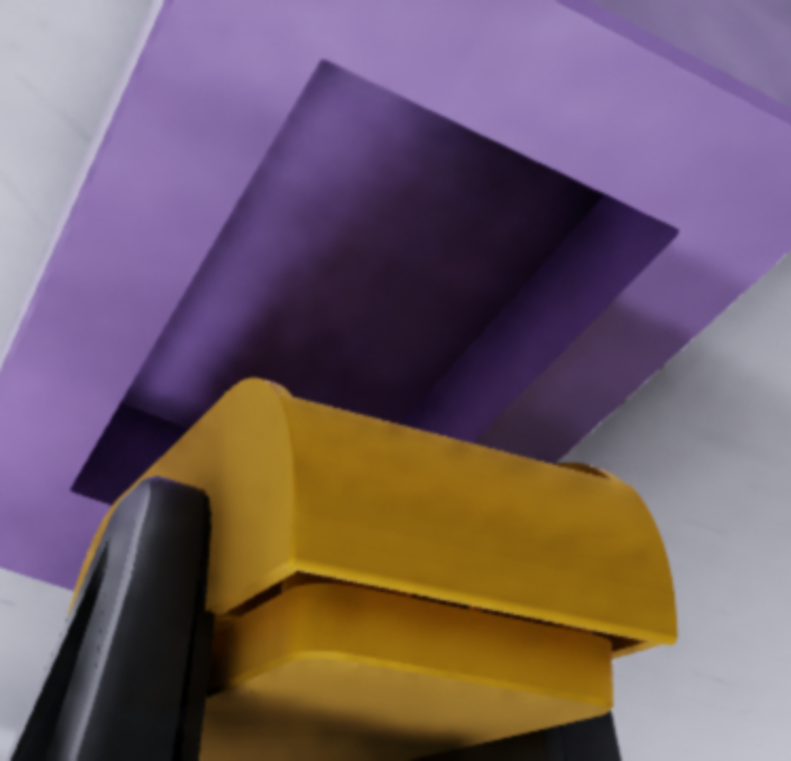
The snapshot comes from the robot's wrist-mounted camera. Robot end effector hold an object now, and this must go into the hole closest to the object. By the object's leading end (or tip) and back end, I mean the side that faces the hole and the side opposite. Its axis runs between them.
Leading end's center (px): (321, 485)
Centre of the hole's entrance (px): (329, 380)
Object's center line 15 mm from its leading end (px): (310, 637)
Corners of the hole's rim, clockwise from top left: (321, 57), (682, 230), (334, 583), (68, 490)
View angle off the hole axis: 48.6°
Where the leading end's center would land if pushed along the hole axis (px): (328, 426)
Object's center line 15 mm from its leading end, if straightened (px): (304, 619)
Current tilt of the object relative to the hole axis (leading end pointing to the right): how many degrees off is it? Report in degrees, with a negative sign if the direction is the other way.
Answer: -2.7
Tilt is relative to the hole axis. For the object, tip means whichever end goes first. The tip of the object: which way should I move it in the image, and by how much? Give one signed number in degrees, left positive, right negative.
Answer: -2.7°
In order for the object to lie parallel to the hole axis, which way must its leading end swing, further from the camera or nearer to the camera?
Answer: Further
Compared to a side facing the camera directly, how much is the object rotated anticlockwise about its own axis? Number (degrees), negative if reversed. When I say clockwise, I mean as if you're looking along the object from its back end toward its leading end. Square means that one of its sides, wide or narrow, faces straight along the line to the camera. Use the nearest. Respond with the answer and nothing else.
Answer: -23.9
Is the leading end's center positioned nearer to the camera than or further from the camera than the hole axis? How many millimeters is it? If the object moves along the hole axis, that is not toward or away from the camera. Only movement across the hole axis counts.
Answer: 7 mm further
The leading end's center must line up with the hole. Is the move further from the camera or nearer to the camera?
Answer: Nearer
